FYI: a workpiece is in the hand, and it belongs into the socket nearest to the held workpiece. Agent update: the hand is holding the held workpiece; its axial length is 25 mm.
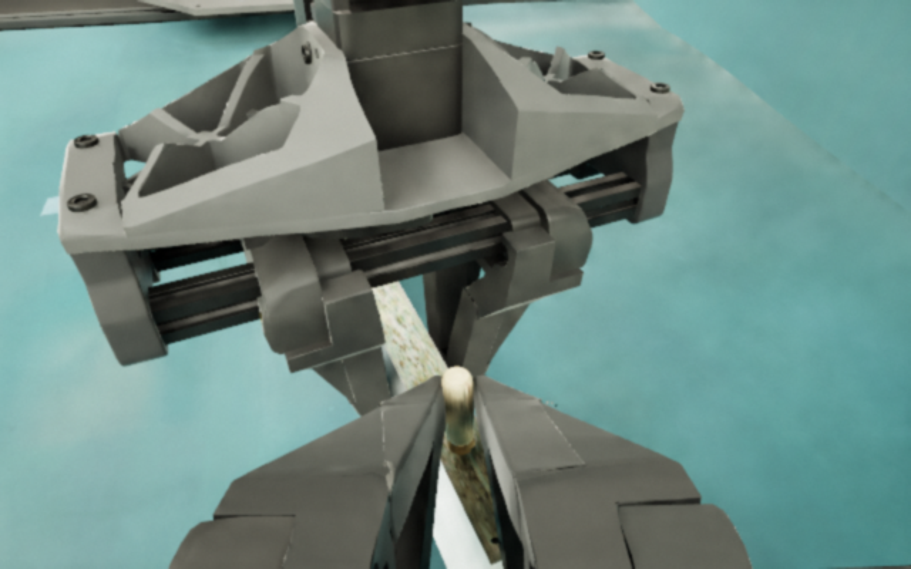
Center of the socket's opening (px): (461, 442)
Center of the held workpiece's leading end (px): (460, 437)
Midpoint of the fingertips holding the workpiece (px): (459, 380)
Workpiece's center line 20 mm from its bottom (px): (457, 387)
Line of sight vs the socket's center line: 34°
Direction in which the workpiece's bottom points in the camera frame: [0.05, 0.80, 0.60]
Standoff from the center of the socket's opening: 5.7 mm
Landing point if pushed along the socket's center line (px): (460, 449)
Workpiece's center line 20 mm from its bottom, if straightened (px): (462, 391)
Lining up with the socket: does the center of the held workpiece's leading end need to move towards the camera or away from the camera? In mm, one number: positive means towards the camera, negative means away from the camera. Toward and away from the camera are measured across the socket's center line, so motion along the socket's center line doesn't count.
-2.5
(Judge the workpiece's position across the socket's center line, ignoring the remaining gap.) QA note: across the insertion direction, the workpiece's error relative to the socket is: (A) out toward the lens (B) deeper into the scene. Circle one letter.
A
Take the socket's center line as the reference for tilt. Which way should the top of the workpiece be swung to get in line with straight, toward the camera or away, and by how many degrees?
Toward the camera, 4°
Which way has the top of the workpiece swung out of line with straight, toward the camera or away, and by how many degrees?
Away from the camera, 4°
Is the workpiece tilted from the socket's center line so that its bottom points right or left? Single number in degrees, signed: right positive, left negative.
4
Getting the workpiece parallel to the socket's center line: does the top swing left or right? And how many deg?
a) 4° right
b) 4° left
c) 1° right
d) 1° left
a
